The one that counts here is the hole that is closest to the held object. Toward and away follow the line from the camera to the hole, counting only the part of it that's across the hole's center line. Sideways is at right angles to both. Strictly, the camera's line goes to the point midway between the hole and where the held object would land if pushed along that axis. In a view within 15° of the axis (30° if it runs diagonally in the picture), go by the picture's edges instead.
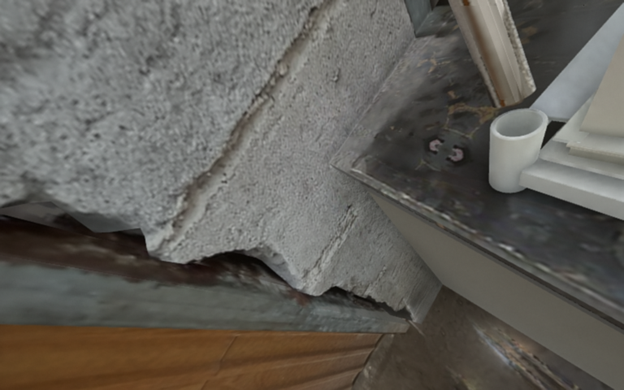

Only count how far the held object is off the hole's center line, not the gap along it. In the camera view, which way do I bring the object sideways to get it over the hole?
To the right

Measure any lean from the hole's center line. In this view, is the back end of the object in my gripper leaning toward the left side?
Yes

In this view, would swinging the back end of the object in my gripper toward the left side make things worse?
Yes

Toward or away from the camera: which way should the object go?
Toward the camera

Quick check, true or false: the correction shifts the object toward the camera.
True

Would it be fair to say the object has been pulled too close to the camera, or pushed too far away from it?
pushed

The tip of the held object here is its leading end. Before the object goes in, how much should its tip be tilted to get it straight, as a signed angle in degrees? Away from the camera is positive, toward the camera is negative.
+20°

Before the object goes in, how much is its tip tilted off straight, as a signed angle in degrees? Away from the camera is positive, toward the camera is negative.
-20°
